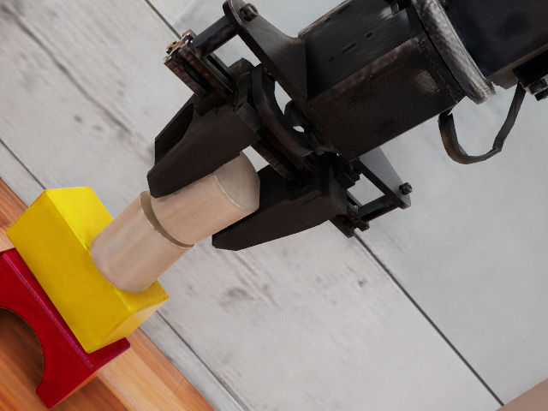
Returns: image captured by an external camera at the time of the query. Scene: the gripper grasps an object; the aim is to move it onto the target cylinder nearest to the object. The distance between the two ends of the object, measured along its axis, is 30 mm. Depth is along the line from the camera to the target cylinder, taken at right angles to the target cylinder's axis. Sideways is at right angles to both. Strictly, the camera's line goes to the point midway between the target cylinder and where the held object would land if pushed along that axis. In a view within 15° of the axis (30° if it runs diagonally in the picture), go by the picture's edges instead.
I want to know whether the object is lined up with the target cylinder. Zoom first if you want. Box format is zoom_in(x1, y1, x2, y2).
zoom_in(80, 110, 260, 290)
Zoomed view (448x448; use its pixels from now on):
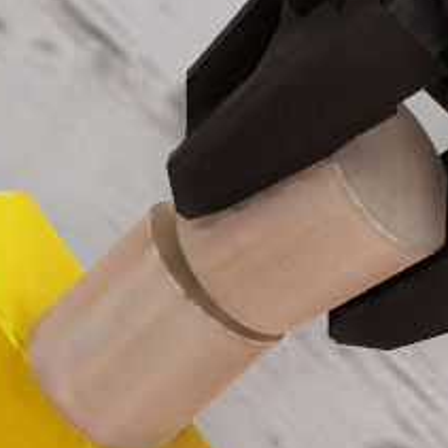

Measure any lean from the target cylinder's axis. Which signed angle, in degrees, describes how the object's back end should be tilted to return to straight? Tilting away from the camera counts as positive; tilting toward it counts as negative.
+10.8°

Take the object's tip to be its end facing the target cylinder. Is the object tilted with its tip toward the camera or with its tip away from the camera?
It's tilted 10.8° with its tip away from the camera.

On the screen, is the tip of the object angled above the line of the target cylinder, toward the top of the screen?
Yes
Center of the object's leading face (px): (243, 249)
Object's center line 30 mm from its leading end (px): (391, 160)
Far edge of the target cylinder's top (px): (250, 243)
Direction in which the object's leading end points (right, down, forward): [-0.78, 0.43, 0.46]
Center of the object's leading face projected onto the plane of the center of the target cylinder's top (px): (221, 269)
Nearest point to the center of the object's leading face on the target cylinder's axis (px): (244, 248)
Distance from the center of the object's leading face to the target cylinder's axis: 0 mm
